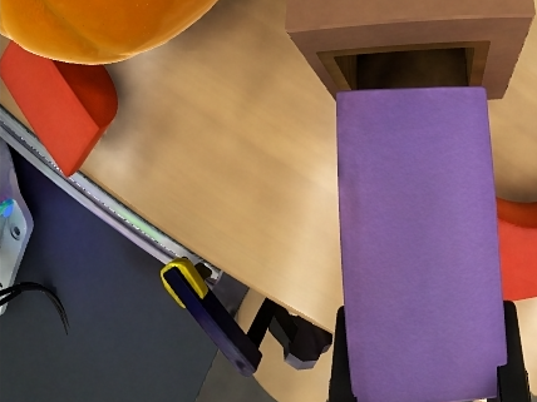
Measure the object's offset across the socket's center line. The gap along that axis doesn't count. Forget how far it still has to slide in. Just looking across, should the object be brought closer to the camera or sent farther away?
farther away

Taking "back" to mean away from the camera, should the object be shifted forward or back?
back

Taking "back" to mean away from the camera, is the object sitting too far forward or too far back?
too far forward
